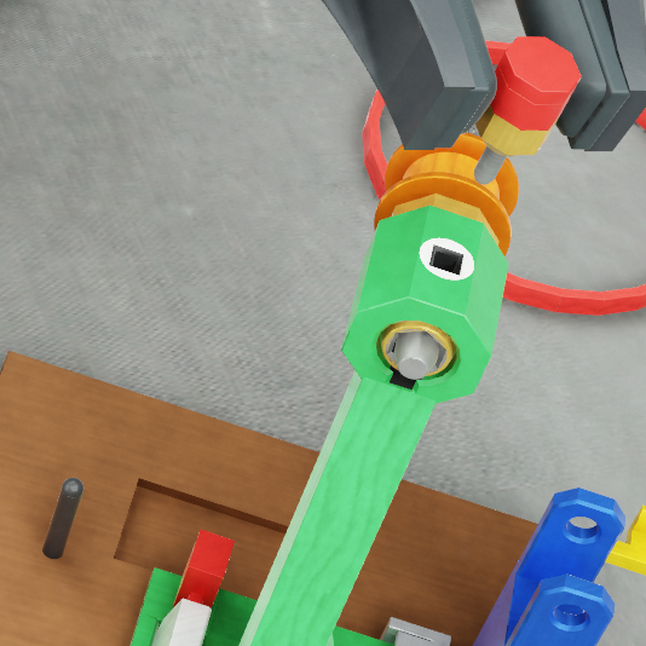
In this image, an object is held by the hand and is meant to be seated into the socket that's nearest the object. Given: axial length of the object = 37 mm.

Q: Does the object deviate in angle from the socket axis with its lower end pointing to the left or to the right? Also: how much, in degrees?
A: 3° left
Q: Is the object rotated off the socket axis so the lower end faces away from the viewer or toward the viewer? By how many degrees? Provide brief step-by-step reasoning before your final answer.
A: If it were straight, the object would be seen about 50° from end-on
It's seen about 48° from end-on
Its top leans 50 - 48 = 2° toward the viewer, so its lower end points away from the viewer
So: 2° away
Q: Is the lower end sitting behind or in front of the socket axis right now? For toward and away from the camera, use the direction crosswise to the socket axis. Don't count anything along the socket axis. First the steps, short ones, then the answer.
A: Lower end at [481, 179], socket at [446, 259]
Gap along the axis ≈ 24.9 mm
Pushed straight in, it lands at [446, 256]
Its miss has a component of 2.4 px away from the viewer
Scale that way ≈ 2.94 px/mm
Offset = 2.4 / 2.94 = 0.8 mm
So: Behind
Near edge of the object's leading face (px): [478, 185]
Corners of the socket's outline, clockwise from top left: [435, 244], [462, 254], [458, 273], [430, 264]
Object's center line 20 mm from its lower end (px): [514, 118]
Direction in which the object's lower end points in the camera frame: [-0.31, 0.61, 0.72]
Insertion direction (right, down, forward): [-0.28, 0.66, 0.70]
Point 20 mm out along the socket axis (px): [474, 197]
